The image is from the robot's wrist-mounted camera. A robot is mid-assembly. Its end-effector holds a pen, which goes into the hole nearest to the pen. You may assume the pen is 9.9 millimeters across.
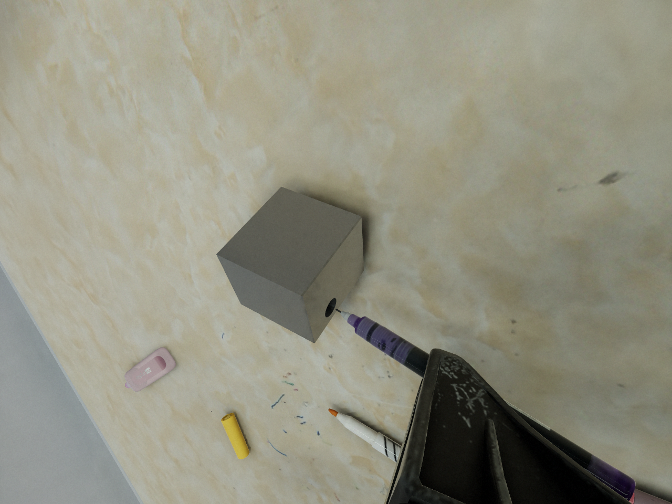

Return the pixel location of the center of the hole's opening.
[330, 307]
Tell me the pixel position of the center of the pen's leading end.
[335, 309]
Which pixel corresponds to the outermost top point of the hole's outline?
[335, 298]
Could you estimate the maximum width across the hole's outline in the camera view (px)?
21 px
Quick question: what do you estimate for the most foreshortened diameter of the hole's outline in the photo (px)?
7 px
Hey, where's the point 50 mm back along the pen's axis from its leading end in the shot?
[427, 367]
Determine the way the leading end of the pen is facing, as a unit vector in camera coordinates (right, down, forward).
[-0.77, -0.41, 0.49]
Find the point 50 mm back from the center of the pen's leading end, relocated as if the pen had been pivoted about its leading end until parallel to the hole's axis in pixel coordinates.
[434, 357]
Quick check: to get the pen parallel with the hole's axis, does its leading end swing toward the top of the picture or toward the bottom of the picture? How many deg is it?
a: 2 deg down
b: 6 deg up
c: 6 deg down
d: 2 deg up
c
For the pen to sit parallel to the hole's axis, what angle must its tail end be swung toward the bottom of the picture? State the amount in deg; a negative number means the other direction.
-6
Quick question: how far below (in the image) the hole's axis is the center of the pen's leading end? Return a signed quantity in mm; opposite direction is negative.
-0.4
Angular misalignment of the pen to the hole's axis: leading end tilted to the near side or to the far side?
Far side
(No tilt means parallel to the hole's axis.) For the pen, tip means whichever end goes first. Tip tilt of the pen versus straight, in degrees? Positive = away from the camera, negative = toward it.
+6°
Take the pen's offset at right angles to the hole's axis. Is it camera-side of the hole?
Yes.
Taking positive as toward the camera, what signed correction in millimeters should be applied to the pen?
-8.4 mm
